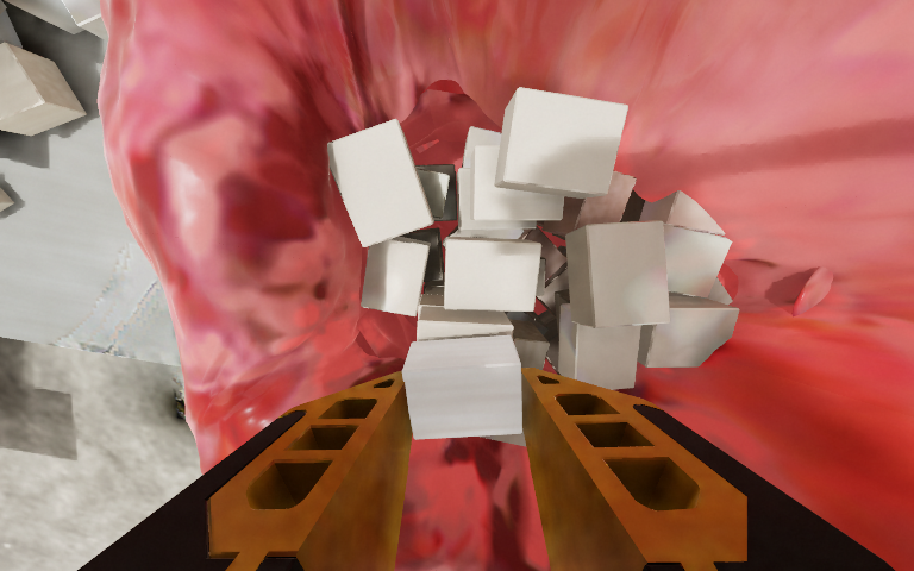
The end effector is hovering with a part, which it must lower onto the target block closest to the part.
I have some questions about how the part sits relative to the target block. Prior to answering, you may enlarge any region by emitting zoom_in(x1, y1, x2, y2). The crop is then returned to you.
zoom_in(350, 270, 530, 450)
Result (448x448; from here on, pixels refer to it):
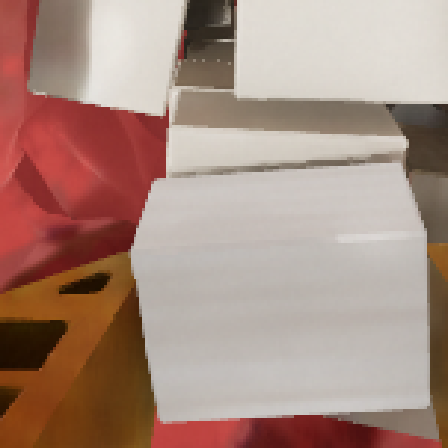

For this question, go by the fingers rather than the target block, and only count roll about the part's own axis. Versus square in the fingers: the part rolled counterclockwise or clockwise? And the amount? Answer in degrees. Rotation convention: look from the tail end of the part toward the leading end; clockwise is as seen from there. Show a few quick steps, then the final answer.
Across its leading end, its midline runs from (166, 256) to (404, 241)
Square in the fingers, that would run from (165, 252) to (404, 245)
So it's rolled about 2° counterclockwise
Final answer: Counterclockwise, 2 degrees

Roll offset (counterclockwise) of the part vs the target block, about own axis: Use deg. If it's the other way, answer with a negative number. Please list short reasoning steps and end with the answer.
Across its leading end, its midline runs from (166, 256) to (404, 241)
Matched to the target block, that would run from (164, 239) to (403, 258)
So it's rolled about 10° counterclockwise
Final answer: +10

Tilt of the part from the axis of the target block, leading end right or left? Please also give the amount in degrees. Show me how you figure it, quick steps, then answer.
Leading end at (284, 249)
10 mm back along its center line: (284, 294)
If it were straight, that would be at (290, 290)
The difference has a component of 5.8 px left
At about 7.45 px/mm, that's 5.8 / 7.45 = 0.8 mm
Its tail end leans asin(0.8 / 10) = 5° that way, so its leading end points right
Final answer: Right, 5 degrees

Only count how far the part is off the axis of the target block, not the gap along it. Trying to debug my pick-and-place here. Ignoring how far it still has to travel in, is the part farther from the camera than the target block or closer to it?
Farther

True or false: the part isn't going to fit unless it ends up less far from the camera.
True

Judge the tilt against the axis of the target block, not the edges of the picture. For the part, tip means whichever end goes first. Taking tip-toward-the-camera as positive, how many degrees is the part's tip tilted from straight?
4 degrees

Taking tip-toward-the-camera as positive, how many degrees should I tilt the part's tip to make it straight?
-4 degrees

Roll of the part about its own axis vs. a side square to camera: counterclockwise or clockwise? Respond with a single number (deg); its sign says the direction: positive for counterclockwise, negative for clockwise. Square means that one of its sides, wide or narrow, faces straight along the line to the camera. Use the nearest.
+4
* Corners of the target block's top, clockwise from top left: (167, 125), (411, 138), (389, 300), (159, 292)
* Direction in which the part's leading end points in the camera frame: [0.02, -0.32, 0.95]
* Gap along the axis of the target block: 2.5 mm
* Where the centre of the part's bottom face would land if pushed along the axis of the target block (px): (283, 240)
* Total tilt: 6 degrees
